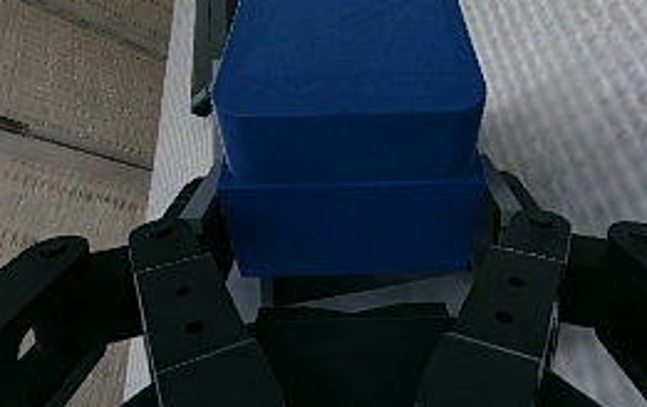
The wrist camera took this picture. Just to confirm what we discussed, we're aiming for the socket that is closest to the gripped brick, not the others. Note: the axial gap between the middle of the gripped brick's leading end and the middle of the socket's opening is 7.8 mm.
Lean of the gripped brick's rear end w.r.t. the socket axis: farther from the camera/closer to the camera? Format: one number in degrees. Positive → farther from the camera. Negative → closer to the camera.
9

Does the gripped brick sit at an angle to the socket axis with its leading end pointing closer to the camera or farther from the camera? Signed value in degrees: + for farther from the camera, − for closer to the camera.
-9

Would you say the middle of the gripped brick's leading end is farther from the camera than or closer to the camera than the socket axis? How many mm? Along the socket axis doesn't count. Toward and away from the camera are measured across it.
0.9 mm closer

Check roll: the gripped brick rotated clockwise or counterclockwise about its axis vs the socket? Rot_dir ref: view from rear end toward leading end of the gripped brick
clockwise

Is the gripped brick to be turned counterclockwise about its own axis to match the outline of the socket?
yes

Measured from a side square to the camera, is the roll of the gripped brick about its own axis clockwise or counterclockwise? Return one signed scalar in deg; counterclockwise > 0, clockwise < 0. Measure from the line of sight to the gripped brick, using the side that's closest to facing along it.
-1

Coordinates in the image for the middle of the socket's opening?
(352, 196)

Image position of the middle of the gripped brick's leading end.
(353, 186)

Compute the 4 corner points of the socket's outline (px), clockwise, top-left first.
(251, 135), (421, 111), (473, 270), (261, 310)

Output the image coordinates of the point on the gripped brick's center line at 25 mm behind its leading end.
(352, 130)

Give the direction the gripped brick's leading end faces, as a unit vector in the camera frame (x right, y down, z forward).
[-0.01, 0.76, 0.65]

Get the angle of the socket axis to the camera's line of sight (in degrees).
30

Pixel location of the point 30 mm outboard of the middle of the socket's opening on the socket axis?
(351, 144)

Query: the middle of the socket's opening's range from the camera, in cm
17.8 cm

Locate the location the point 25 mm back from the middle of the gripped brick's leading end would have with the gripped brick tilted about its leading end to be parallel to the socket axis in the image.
(352, 141)

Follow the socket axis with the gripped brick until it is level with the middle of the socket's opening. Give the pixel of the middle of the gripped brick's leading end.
(354, 199)
